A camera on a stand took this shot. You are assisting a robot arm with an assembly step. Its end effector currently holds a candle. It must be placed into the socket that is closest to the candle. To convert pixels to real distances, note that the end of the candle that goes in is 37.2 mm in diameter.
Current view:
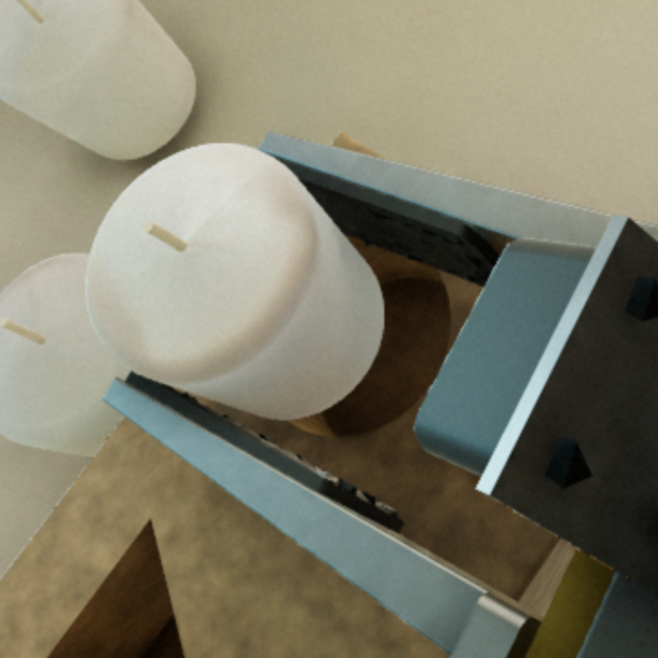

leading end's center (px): [300, 328]
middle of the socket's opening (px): [348, 328]
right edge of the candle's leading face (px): [387, 321]
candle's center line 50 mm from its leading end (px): [152, 225]
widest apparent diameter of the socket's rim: 217 px
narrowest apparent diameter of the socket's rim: 189 px
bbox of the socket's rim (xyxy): [251, 228, 450, 436]
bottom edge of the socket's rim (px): [344, 437]
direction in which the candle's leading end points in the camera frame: [0.29, 0.41, 0.86]
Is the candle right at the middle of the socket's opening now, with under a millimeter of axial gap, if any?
yes
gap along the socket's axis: 1 mm
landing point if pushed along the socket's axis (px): [302, 329]
